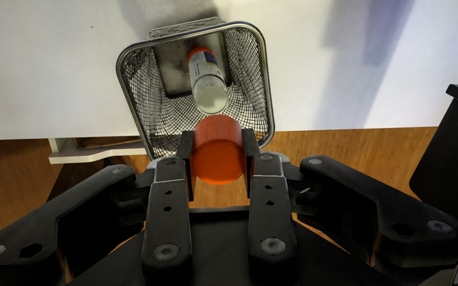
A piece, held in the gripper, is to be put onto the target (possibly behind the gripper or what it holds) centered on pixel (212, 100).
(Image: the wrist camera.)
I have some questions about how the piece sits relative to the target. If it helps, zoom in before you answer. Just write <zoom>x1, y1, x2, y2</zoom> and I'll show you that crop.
<zoom>150, 0, 310, 160</zoom>
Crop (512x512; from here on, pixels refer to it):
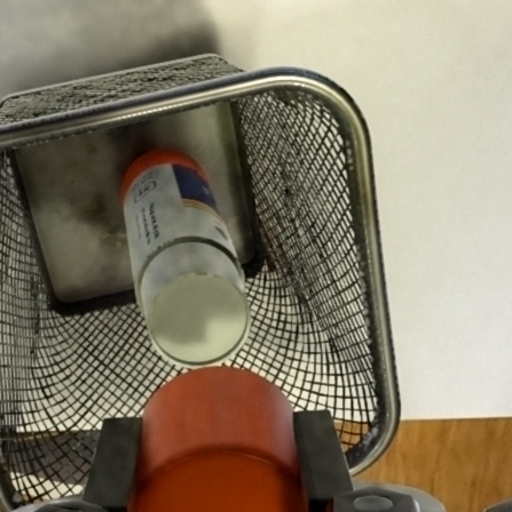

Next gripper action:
Tilt the piece's rear end 6 degrees to the right, pivoting on its leading end. Shift the piece 2 mm to the right and 8 mm away from the viewer. Then slide it straight on.

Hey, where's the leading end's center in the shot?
(218,436)

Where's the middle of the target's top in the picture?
(199,321)

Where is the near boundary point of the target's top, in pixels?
(187,273)

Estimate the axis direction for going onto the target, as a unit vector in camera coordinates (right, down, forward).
[-0.15, -0.52, 0.84]

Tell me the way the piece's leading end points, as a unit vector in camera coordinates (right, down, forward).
[-0.05, -0.53, 0.84]

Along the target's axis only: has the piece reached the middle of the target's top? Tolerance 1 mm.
no

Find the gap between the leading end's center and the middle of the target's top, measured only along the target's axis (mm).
65

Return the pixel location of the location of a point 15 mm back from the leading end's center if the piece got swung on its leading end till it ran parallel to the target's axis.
(230,484)

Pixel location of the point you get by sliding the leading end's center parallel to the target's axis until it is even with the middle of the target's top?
(183,291)
